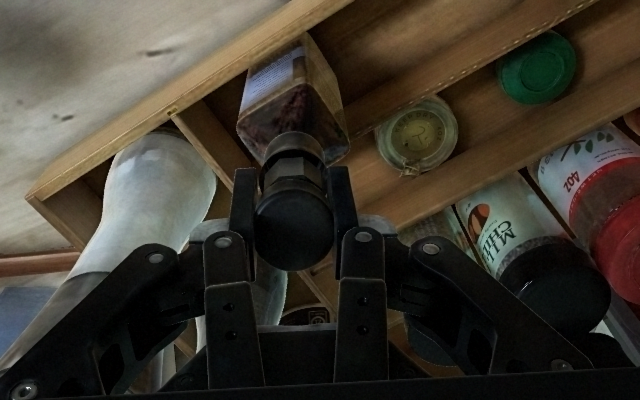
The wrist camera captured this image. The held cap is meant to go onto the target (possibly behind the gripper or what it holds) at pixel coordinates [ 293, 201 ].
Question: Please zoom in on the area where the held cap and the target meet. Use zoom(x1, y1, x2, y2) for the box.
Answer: zoom(230, 140, 350, 260)
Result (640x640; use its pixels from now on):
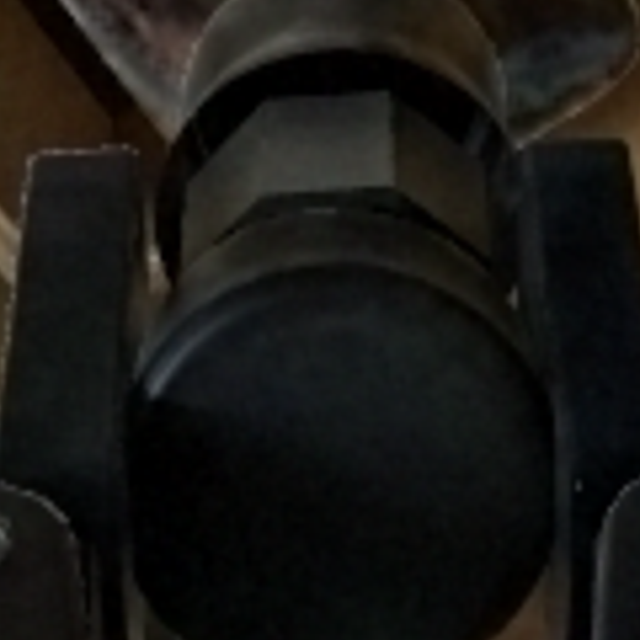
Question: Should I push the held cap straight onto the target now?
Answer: No. Tilt the held cap's rear end 16° to the far side, pivoting on its leading end. Move the held cap 2.6 mm to the near side. Then guide it straight on.
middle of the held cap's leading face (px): (336, 407)
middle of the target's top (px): (340, 327)
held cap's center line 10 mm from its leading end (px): (338, 451)
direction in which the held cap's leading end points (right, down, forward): [-0.06, -0.25, 0.97]
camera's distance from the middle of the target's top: 21.0 cm
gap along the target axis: 5.9 mm
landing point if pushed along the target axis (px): (336, 361)
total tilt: 16°
